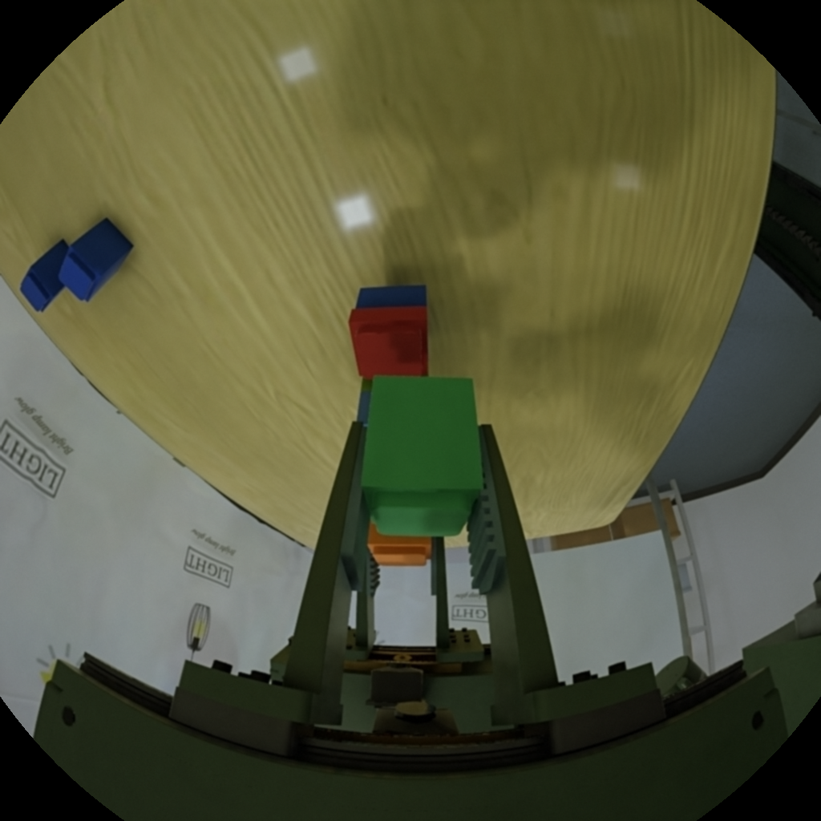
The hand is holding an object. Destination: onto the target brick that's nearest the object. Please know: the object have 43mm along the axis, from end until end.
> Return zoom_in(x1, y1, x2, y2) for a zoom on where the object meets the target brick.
zoom_in(290, 280, 590, 580)
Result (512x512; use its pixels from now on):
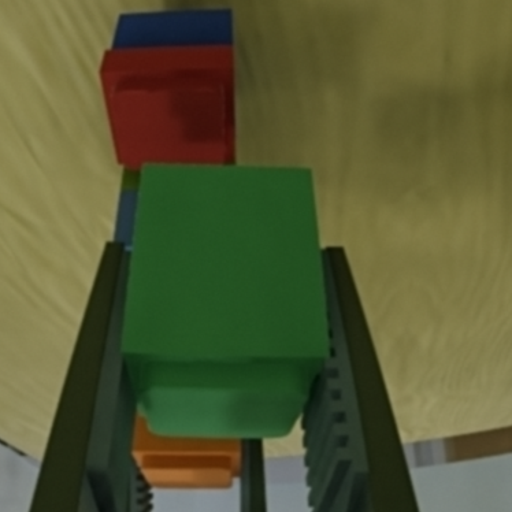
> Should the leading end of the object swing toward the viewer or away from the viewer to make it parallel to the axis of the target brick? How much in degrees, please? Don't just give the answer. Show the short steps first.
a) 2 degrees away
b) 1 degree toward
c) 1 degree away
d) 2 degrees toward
Leading end at [224, 215]
30 mm back along its center line: [223, 348]
If it were straight, that would be at [224, 345]
The difference has a component of 2.3 px away from the viewer
At about 2.46 px/mm, that's 2.3 / 2.46 = 0.9 mm
Its tail end leans asin(0.9 / 30) = 2° that way, so its leading end points toward the viewer
Answer: a
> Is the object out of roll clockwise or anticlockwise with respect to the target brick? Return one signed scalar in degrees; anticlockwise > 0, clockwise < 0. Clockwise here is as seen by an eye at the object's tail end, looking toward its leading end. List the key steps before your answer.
Across its leading end, its midline runs from [148, 214] to [300, 218]
Matched to the target brick, that would run from [148, 216] to [301, 215]
So it's rolled about 3° clockwise
Answer: -3
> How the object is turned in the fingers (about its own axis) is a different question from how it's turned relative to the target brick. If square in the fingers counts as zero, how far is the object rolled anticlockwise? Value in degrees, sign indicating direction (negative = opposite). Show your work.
Across its leading end, its midline runs from [148, 214] to [300, 218]
Square in the fingers, that would run from [148, 213] to [300, 218]
So it's rolled about 0°
Answer: 0
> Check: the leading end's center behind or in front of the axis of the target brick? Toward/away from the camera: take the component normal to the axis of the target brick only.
In front
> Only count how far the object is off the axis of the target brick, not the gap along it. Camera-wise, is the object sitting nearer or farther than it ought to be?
nearer
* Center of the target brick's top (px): [169, 132]
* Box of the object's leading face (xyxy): [142, 162, 311, 259]
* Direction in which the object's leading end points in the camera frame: [0.03, -0.80, 0.59]
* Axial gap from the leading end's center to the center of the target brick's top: 28.9 mm
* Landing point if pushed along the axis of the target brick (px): [224, 122]
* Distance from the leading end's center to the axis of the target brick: 13.8 mm
